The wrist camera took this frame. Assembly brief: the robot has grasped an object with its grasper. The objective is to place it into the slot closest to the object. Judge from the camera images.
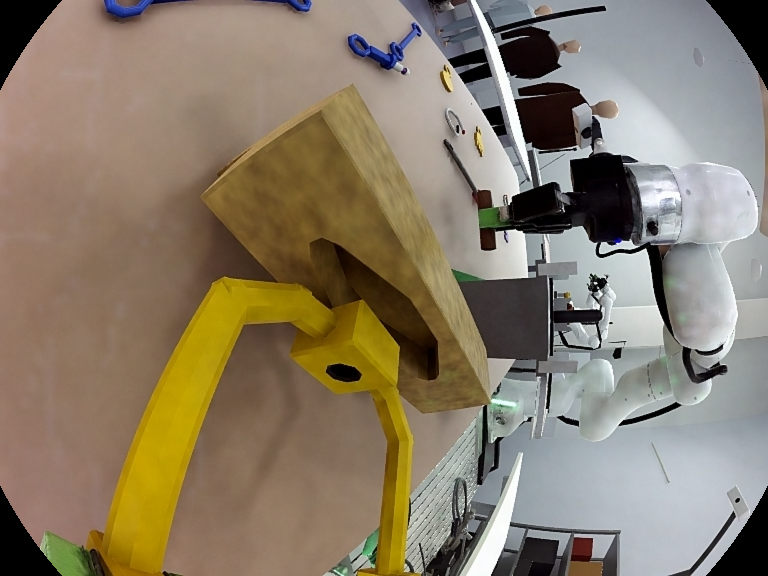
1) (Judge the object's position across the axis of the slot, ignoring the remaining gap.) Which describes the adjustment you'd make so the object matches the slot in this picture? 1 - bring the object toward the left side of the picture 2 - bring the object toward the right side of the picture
2

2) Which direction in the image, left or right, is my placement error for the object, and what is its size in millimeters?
Left, 12 mm

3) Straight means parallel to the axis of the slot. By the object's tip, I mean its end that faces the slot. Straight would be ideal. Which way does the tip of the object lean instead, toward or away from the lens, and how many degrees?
Away from the lens, 4°

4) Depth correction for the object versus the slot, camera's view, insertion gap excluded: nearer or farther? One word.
farther

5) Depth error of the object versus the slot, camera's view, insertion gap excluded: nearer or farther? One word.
nearer

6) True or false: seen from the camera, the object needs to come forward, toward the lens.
False
